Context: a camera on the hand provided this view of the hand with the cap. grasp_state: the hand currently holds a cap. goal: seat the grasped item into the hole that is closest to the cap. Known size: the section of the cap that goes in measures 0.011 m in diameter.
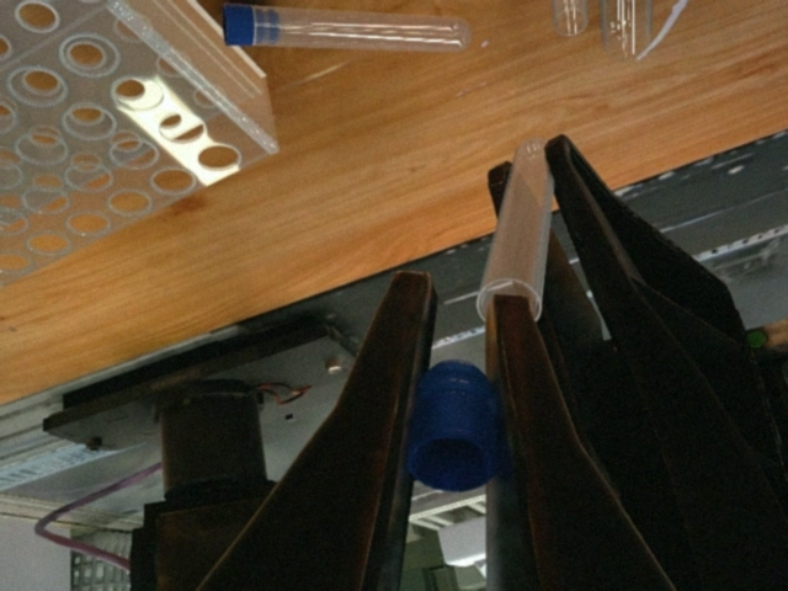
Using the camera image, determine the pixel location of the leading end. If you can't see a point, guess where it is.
[455, 380]
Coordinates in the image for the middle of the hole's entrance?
[508, 306]
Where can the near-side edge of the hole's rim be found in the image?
[514, 281]
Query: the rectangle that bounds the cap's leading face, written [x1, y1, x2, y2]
[421, 355, 490, 404]
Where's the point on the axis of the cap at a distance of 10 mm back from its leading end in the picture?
[453, 428]
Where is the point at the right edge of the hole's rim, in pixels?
[538, 312]
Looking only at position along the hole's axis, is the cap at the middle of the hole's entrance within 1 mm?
No
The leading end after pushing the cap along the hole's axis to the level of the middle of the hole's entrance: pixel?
[477, 293]
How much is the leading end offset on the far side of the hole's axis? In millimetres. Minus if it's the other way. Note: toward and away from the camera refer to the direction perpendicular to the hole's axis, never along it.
-1
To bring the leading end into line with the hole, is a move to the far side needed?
Yes
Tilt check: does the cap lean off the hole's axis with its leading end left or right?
Left
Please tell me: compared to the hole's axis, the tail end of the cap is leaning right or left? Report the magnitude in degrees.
8 degrees right
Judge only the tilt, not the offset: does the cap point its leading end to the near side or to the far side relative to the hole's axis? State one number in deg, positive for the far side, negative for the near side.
-4
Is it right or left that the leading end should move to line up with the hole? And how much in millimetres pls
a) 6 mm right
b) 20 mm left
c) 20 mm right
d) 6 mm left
a
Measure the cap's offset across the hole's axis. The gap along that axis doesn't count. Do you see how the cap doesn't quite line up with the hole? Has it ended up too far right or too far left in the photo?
It's ended up too far left.
